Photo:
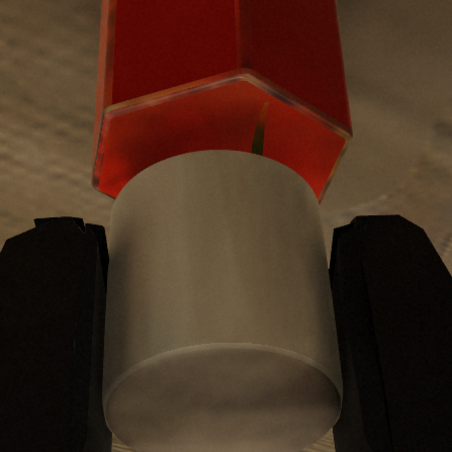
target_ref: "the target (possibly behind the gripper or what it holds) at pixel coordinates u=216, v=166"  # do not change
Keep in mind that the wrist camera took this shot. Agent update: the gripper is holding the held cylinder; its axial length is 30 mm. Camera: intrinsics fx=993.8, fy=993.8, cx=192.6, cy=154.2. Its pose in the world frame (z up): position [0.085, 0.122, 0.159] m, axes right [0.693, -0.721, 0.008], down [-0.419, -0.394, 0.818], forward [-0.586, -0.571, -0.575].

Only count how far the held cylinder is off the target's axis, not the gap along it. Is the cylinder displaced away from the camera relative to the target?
No
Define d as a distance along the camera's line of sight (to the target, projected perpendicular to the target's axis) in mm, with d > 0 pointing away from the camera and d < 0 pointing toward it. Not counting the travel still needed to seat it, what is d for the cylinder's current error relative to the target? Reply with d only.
-4.2
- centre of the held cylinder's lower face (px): (215, 219)
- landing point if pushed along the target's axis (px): (213, 150)
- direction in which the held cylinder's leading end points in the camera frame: [-0.01, -0.73, 0.68]
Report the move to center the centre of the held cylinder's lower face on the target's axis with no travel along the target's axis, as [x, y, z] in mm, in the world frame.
[-2.7, -3.2, 0.0]
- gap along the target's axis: 11.9 mm
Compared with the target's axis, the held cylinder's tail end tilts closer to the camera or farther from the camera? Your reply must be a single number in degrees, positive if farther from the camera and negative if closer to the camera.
-8.1
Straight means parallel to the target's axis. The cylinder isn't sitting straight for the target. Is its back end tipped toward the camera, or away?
Toward
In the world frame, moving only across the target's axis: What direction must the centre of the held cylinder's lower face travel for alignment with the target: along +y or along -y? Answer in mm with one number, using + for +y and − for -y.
-3.2
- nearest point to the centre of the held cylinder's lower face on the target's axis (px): (218, 234)
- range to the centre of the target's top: 15.0 cm
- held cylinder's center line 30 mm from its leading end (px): (222, 413)
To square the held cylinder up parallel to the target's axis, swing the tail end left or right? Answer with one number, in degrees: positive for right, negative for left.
-0.6
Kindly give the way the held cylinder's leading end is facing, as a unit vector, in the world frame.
[-0.11, -0.09, -0.99]
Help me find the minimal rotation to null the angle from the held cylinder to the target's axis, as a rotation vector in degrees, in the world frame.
[5, -6, 0]
